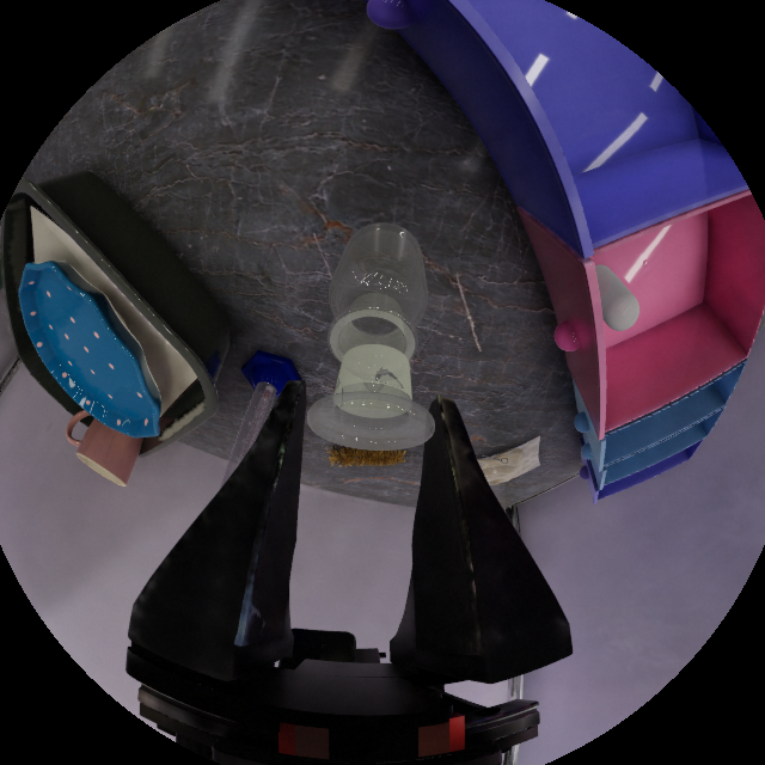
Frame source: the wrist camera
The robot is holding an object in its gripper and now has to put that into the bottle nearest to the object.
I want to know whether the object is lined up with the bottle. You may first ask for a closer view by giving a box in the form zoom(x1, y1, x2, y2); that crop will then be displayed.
zoom(240, 250, 470, 480)
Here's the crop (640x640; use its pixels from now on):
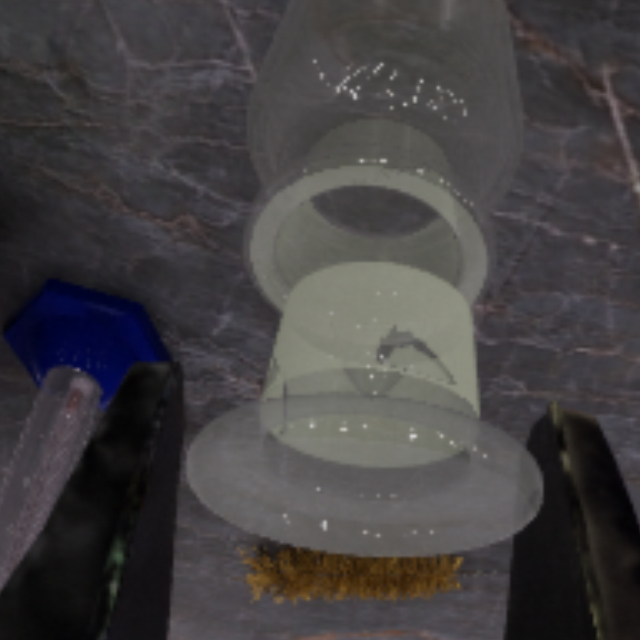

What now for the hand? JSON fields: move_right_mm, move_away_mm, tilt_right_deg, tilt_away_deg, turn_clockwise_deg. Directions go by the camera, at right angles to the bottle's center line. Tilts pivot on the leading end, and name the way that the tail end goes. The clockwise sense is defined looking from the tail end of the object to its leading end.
{"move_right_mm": -2.1, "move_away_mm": 2.9, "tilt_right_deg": -1, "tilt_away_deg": -11, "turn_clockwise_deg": 0}
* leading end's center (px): [378, 318]
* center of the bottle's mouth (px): [367, 264]
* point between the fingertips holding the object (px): [359, 480]
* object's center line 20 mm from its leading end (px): [365, 473]
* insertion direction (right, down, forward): [0.05, -0.75, 0.66]
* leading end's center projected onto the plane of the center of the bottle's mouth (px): [385, 249]
